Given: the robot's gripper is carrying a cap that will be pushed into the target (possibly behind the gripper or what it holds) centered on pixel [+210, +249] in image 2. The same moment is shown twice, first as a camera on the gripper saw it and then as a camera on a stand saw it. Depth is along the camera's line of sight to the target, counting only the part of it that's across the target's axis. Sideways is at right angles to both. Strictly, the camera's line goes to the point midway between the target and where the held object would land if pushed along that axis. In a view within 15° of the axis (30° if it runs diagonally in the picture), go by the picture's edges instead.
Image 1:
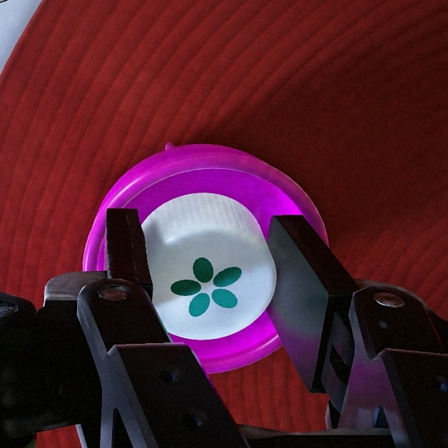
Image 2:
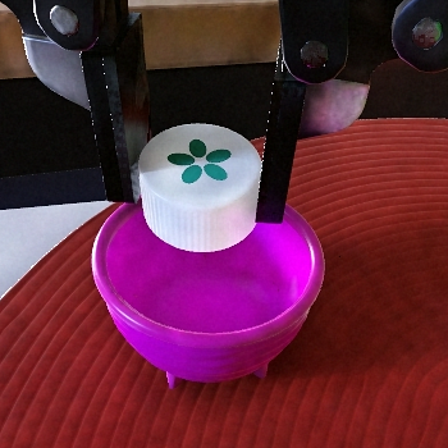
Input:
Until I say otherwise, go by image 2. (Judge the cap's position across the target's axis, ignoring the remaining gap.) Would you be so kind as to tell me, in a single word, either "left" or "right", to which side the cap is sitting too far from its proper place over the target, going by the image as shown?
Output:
left
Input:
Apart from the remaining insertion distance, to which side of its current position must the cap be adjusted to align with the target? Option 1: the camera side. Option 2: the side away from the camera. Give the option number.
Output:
1
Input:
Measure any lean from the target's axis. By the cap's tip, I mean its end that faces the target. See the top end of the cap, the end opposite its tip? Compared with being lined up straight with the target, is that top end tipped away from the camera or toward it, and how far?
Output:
Toward the camera, 6.2 degrees.
